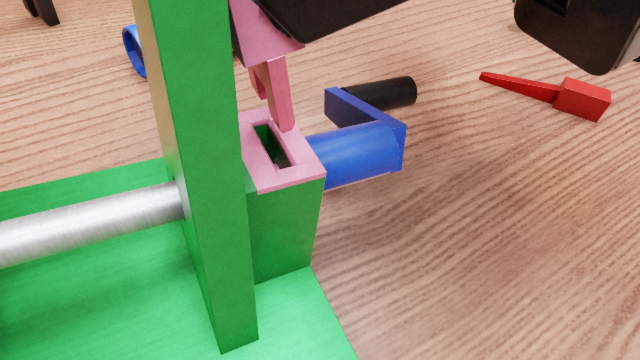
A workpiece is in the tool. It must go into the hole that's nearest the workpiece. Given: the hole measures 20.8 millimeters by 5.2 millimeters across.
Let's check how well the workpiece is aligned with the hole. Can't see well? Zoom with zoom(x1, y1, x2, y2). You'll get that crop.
zoom(130, 0, 420, 290)
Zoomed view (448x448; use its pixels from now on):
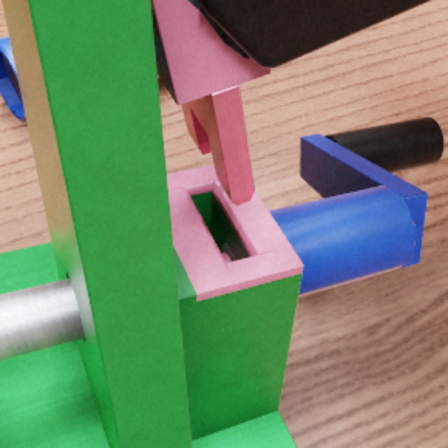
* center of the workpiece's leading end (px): (222, 170)
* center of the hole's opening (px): (218, 219)
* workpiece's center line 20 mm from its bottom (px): (202, 71)
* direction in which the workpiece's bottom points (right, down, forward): [0.06, 0.60, 0.80]
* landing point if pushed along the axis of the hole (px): (220, 217)
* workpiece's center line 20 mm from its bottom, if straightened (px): (226, 63)

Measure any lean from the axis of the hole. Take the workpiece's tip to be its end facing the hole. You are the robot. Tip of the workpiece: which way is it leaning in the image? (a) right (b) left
a

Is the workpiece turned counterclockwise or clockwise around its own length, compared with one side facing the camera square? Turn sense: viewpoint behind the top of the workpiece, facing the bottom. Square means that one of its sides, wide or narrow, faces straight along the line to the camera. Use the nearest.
counterclockwise

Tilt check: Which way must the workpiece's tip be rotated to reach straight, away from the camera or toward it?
The tip must be rotated 6° toward the camera.

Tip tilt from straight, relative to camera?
6° away from the camera.

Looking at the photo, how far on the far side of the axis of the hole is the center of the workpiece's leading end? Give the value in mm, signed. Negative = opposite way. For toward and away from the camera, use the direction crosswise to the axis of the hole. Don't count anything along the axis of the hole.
+0.5
